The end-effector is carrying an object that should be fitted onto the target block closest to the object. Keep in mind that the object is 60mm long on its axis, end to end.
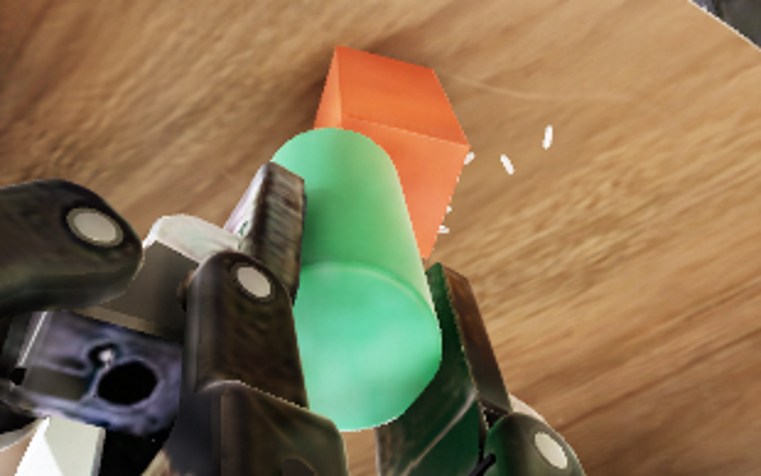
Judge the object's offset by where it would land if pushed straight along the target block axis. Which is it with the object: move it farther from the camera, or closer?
Move it farther from the camera, 3 mm.

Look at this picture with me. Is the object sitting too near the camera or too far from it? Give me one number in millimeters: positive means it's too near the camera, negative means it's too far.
+3 mm
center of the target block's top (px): (386, 189)
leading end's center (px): (331, 189)
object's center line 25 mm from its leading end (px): (333, 244)
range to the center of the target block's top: 17.2 cm
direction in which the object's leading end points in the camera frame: [0.07, -0.37, 0.93]
